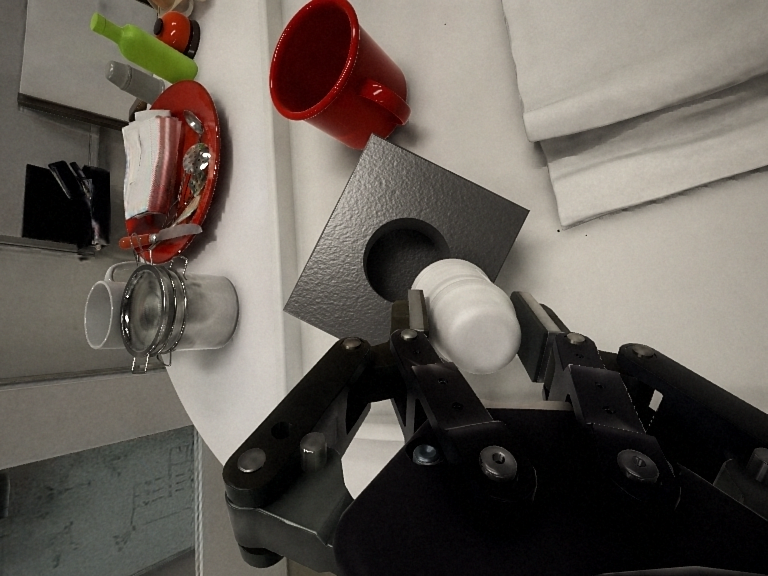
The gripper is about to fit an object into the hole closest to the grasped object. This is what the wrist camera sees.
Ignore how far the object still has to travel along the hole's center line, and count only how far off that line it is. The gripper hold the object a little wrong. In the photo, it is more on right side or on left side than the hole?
Right side
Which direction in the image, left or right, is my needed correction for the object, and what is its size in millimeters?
Left, 23.4 mm
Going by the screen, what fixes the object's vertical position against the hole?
Bring it higher
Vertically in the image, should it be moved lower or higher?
Higher
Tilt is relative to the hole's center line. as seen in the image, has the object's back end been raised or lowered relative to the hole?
it's been lowered.
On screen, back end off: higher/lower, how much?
Lower, 11°
